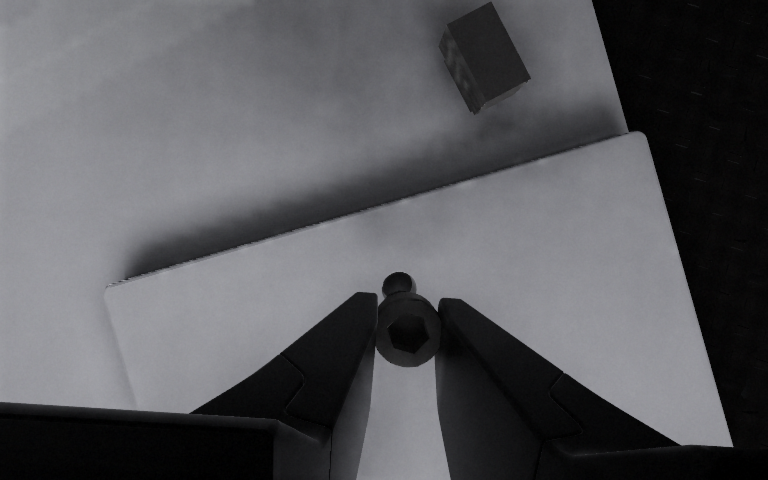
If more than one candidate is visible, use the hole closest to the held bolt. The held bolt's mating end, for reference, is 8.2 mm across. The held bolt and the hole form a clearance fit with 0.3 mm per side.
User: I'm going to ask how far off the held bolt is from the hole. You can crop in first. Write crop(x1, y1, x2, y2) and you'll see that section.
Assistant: crop(340, 250, 440, 350)
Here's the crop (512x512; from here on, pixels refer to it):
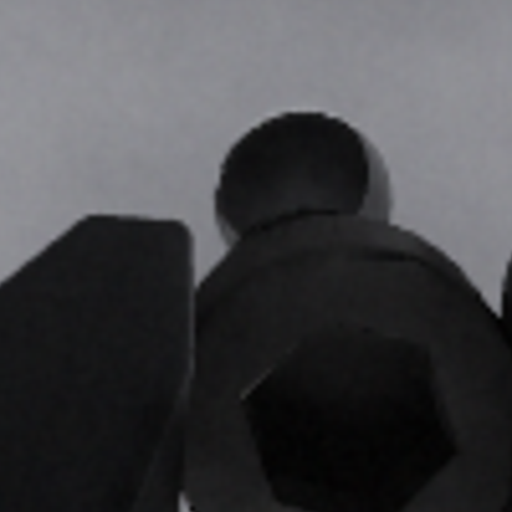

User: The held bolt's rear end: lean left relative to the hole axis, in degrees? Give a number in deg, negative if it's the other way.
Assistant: 0.2

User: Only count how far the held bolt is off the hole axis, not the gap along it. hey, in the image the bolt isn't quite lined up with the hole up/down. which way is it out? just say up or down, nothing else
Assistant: down

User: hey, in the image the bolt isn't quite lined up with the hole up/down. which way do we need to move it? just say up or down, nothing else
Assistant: up

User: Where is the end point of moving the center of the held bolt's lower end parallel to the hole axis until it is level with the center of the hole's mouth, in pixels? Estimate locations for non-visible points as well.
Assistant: (284, 245)

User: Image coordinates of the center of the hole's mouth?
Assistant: (303, 199)

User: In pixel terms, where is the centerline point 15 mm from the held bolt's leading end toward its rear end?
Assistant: (326, 356)

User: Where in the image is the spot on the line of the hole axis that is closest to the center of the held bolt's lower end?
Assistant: (327, 242)
